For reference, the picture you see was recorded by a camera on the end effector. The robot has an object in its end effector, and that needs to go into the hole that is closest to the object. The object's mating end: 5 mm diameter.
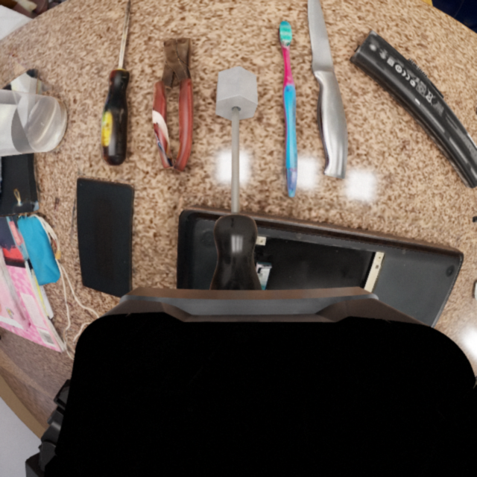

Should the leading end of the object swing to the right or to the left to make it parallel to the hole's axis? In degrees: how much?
0.0°
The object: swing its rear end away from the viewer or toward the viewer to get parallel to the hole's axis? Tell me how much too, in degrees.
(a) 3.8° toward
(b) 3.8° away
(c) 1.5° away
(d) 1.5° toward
d
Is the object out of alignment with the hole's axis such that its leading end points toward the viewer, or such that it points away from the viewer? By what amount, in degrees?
toward, 1.5°
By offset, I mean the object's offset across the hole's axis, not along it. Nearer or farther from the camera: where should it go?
farther
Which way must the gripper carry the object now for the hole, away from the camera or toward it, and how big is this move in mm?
Away from the camera, 3.4 mm.
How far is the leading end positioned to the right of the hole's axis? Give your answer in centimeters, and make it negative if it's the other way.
-0.04
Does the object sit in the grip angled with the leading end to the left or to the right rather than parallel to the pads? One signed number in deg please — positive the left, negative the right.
0.8
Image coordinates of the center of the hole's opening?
(236, 109)
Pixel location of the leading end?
(235, 107)
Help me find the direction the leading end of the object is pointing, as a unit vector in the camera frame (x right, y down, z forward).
[-0.01, -1.00, 0.10]
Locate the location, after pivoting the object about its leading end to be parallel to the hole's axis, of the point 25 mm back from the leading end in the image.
(235, 136)
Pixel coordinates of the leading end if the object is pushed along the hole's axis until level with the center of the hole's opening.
(235, 106)
